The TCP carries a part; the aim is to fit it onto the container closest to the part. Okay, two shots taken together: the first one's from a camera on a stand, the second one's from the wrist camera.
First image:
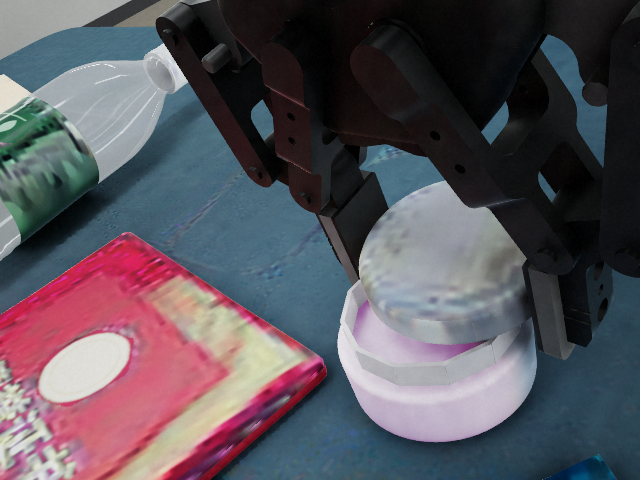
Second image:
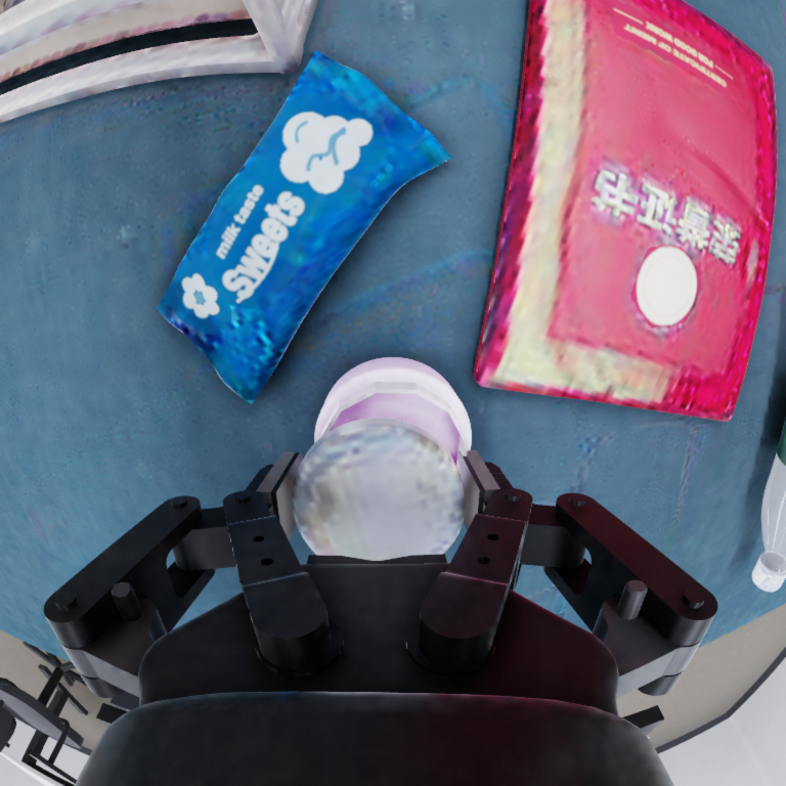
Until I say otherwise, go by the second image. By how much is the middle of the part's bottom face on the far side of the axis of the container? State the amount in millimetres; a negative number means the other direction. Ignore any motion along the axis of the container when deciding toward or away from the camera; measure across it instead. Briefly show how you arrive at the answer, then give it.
The second image: leading end at [378, 497], container at [393, 459]
The first image: leading end at [461, 264], container at [426, 300]
Let g be the gap along the axis, d the offset away from the second image's camera, and s the offset to the right in the second image
s ≈ -5.9 mm
In the second image it looks 13.5 mm out along the axis: 0.48 g + 0.88 d + 0.04 s = 13.5
In the first image it looks 7.8 mm out along the axis: 0.75 g + 0.5 d + 0.44 s = 7.8
Solving: g = 5.4 mm, d = 12.6 mm
Answer: +12.6
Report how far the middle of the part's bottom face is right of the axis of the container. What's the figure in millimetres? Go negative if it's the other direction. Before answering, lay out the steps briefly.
Leading end at [378, 497], container at [393, 459]
Gap along the axis ≈ 5.5 mm
Pushed straight on, it lands at [378, 489]
Its miss has a component of 16.2 px left
Scale that way ≈ 2.76 px/mm
Offset = 16.2 / 2.76 = 5.9 mm
Answer: -5.9
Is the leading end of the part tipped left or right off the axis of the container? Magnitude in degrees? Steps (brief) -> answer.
Leading end at [378, 497]
10 mm back along its center line: [378, 511]
If it were straight, that would be at [378, 514]
The difference has a component of 0.2 px left
At about 2.98 px/mm, that's 0.2 / 2.98 = 0.1 mm
Its tail end leans asin(0.1 / 10) = 1° that way, so its leading end points right
Answer: Right, 1°
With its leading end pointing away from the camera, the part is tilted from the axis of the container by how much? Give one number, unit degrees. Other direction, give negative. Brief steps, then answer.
Leading end at [378, 497]
10 mm back along its center line: [378, 511]
If it were straight, that would be at [378, 514]
The difference has a component of 2.6 px closer to the camera
At about 2.37 px/mm, that's 2.6 / 2.37 = 1.1 mm
Its tail end leans asin(1.1 / 10) = 6° that way, so its leading end points farther from the camera
Answer: +6
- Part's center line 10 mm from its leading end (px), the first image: [454, 241]
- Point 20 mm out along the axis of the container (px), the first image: [413, 248]
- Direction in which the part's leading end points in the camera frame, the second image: [-0.03, -0.22, 0.97]
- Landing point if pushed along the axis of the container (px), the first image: [464, 278]
